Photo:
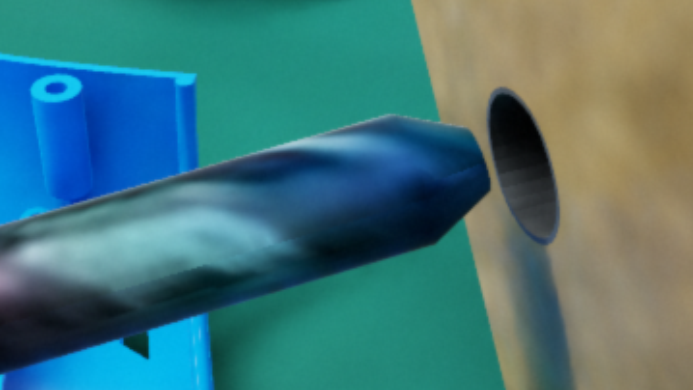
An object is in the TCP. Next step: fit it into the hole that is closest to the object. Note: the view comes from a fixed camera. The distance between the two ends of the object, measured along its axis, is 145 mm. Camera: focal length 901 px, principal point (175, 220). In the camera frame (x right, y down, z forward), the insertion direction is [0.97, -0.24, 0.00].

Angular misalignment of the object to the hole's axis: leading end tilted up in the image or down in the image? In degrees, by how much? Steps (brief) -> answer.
Leading end at (478, 159)
30 mm back along its center line: (145, 257)
If it were straight, that would be at (140, 243)
The difference has a component of 14.8 px down in the image
At about 11.5 px/mm, that's 14.8 / 11.5 = 1.3 mm
Its tail end leans asin(1.3 / 30) = 2° that way, so its leading end points up in the image
Answer: Up, 2°

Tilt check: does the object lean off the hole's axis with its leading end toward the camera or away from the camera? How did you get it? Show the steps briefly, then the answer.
If it were straight, the object would be seen about 71° from end-on
It's seen about 74° from end-on
Its tail end leans 74 - 71 = 3° away from the camera, so its leading end points toward the camera
Answer: Toward

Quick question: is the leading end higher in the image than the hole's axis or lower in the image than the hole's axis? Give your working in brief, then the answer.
Leading end at (478, 159), hole at (520, 165)
Gap along the axis ≈ 3.2 mm
Pushed straight in, it lands at (513, 150)
Its miss has a component of 16.3 px up in the image
Scale that way ≈ 11.67 px/mm
Offset = 16.3 / 11.67 = 1.4 mm
Answer: Higher

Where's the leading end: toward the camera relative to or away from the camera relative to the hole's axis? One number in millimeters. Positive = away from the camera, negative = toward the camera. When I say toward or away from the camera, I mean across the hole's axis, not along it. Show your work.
Leading end at (478, 159), hole at (520, 165)
Gap along the axis ≈ 3.2 mm
Pushed straight in, it lands at (513, 150)
Its miss has a component of 3.0 px away from the camera
Scale that way ≈ 4.51 px/mm
Offset = 3.0 / 4.51 = 0.7 mm
Answer: 0.7

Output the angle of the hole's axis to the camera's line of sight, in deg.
69°

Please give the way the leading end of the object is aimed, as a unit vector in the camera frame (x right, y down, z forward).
[0.96, -0.28, -0.05]
